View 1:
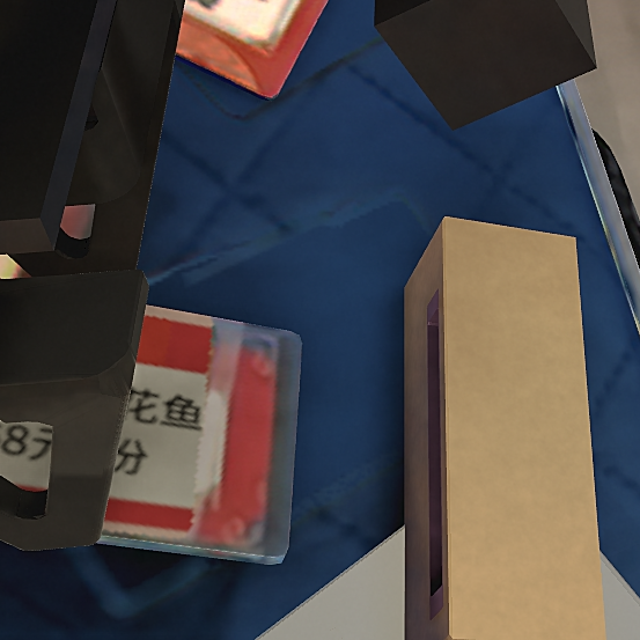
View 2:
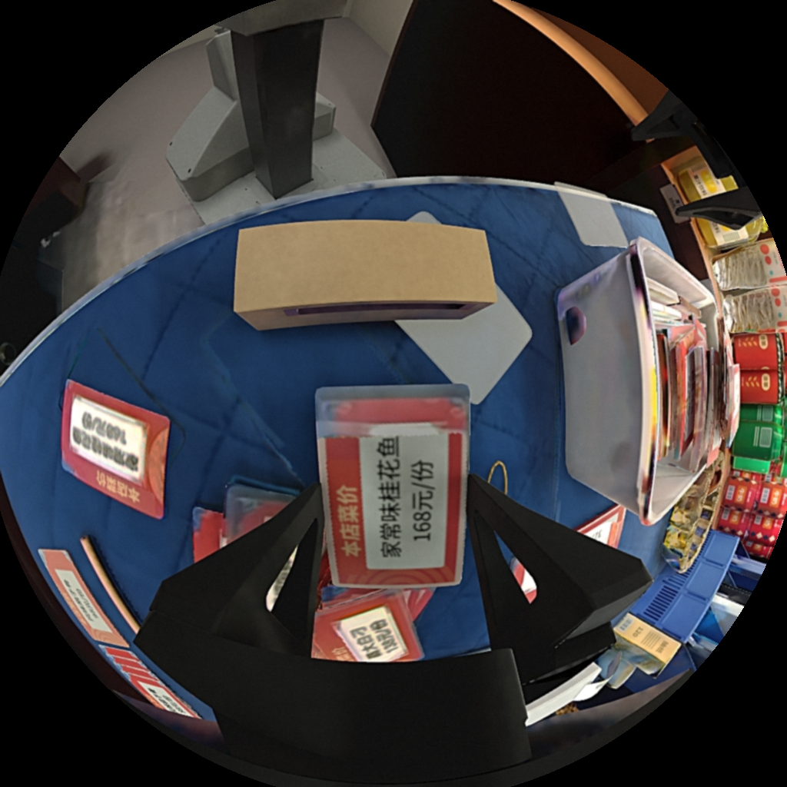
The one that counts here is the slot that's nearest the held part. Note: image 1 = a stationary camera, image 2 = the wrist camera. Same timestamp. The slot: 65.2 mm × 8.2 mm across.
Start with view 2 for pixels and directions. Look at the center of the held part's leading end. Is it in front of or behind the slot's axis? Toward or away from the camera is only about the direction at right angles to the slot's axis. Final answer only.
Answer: Behind
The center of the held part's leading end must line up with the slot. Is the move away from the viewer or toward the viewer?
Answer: Toward
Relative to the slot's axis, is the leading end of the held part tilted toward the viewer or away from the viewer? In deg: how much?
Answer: Away, 1°
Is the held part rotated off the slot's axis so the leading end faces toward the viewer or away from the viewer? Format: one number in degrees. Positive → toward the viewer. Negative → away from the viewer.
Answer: -1
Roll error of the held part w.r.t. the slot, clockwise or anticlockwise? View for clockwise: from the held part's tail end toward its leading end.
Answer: Anticlockwise
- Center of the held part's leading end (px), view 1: (294, 441)
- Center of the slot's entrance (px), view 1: (434, 445)
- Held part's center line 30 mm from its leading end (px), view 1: (148, 419)
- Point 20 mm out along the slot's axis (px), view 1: (344, 436)
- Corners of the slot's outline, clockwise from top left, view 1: (438, 306), (442, 585), (430, 597), (427, 323)
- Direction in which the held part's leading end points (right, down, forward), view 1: [0.92, 0.20, 0.33]
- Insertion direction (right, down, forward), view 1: [0.92, 0.14, 0.36]
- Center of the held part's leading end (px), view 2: (391, 385)
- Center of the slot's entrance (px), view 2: (384, 306)
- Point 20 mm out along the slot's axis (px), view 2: (389, 358)
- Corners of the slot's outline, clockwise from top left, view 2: (296, 309), (466, 304), (458, 309), (298, 314)
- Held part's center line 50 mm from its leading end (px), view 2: (394, 507)
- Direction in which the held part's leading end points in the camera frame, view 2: [-0.02, -1.00, -0.03]
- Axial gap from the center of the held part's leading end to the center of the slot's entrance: 29.8 mm
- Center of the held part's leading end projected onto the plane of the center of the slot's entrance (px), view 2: (385, 308)
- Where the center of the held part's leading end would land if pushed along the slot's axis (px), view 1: (430, 454)
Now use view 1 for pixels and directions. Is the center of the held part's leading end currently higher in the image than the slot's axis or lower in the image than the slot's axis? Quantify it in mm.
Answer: Lower, 2.1 mm
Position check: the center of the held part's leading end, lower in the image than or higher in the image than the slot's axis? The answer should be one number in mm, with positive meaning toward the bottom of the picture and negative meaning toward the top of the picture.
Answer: 2.1
